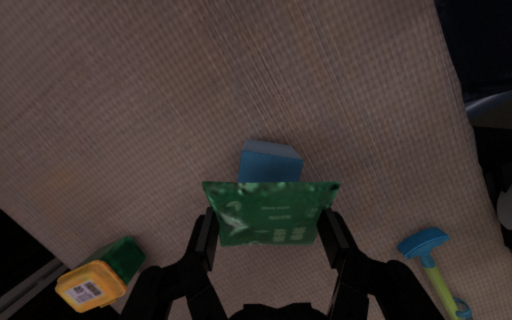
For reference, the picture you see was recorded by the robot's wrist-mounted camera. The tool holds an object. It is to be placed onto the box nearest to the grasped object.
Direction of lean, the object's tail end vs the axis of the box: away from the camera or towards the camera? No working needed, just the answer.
Away

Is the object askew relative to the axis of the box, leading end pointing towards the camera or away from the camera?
Towards

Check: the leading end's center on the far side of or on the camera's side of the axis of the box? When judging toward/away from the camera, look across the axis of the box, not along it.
Camera's side

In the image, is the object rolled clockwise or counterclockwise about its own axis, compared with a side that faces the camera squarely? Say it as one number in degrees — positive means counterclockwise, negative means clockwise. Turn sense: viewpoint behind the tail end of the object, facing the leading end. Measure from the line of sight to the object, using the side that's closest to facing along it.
-6

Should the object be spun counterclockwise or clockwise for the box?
Clockwise

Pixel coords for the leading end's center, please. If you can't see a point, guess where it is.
(269, 217)

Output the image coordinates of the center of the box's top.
(266, 189)

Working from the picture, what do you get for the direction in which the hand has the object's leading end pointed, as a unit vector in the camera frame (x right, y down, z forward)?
[-0.02, -0.69, 0.72]

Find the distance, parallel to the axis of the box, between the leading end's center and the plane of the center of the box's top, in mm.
Can't tell exactly at this size: about 53 to 75 mm. A closer look would help.

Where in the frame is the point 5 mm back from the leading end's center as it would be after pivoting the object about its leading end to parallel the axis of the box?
(269, 221)

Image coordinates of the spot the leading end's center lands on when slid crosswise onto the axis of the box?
(270, 221)

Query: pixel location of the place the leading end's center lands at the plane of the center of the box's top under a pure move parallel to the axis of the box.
(266, 185)
